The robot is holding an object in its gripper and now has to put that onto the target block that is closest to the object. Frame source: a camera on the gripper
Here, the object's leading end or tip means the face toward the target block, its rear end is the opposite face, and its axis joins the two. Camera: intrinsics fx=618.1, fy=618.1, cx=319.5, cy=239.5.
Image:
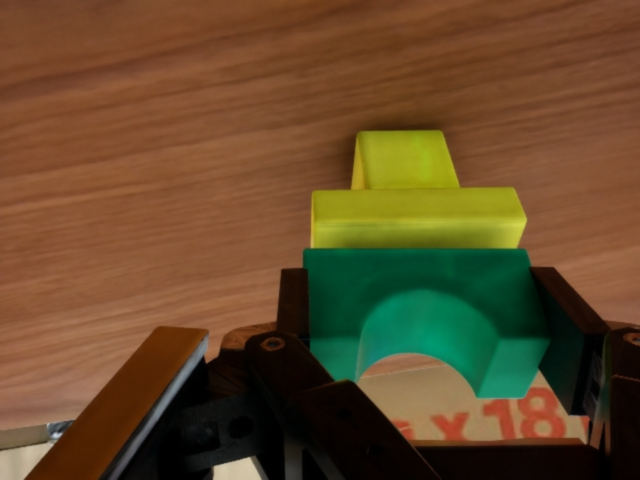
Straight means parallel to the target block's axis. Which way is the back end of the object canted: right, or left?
It's canted left.
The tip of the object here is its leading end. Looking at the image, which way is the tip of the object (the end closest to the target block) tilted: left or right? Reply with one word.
right
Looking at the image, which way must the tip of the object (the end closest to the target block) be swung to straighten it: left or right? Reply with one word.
left
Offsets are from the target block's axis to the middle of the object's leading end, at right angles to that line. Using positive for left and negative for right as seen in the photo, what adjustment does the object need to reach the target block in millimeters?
-3.3 mm
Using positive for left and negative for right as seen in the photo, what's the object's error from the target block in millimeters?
+3.3 mm
